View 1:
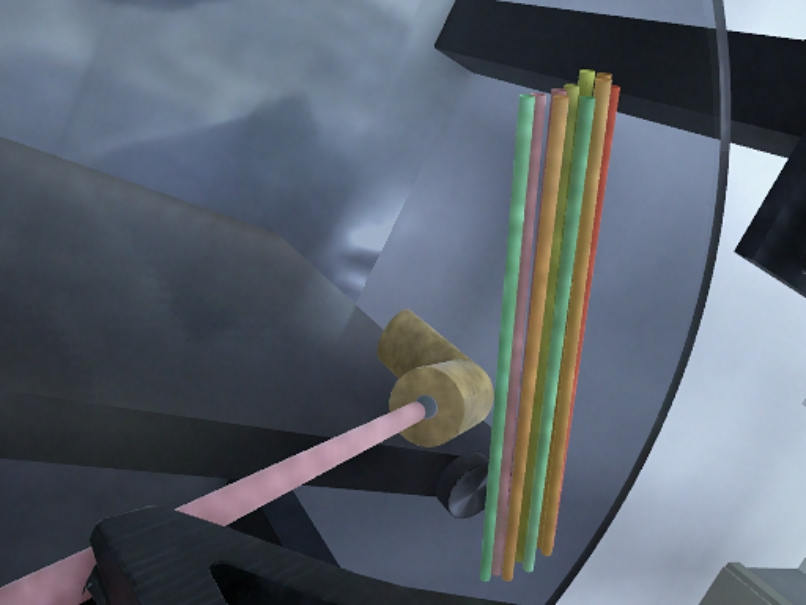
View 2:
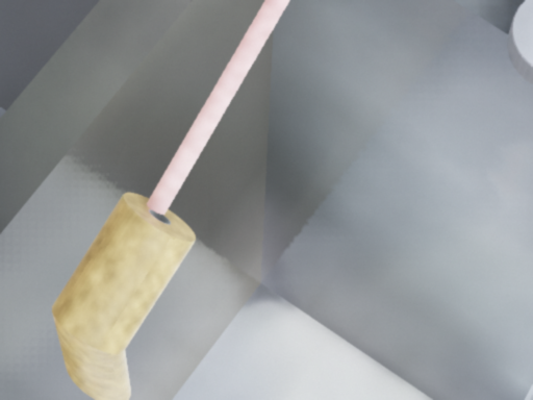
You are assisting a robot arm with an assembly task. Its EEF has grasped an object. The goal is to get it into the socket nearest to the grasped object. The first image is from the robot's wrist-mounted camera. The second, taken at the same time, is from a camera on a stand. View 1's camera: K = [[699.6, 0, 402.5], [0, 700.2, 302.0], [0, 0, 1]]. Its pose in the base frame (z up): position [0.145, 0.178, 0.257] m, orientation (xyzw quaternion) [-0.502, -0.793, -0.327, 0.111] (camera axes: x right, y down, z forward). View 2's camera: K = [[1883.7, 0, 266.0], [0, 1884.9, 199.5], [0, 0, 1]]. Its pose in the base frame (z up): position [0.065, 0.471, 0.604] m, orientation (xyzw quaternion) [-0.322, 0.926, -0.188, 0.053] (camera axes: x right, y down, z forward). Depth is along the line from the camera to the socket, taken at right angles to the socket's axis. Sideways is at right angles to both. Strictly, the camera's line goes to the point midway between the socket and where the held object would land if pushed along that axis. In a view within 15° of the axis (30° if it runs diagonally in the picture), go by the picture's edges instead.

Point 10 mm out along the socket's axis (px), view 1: [415, 411]
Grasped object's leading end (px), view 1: [416, 411]
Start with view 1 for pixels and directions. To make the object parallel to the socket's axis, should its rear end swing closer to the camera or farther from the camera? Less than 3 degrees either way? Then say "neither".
neither
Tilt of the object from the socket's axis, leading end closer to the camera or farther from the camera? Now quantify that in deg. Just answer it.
1 degree closer
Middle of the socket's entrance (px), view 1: [425, 407]
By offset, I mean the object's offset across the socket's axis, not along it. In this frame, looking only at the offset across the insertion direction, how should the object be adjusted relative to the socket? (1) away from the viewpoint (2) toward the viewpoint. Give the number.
2
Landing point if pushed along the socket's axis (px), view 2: [154, 210]
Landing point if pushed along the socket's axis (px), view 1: [416, 411]
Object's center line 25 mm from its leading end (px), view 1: [385, 426]
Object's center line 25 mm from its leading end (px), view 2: [199, 134]
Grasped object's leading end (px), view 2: [155, 208]
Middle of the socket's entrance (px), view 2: [159, 216]
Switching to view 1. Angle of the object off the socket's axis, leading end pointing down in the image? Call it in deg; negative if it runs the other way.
-2
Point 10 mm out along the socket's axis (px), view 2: [178, 187]
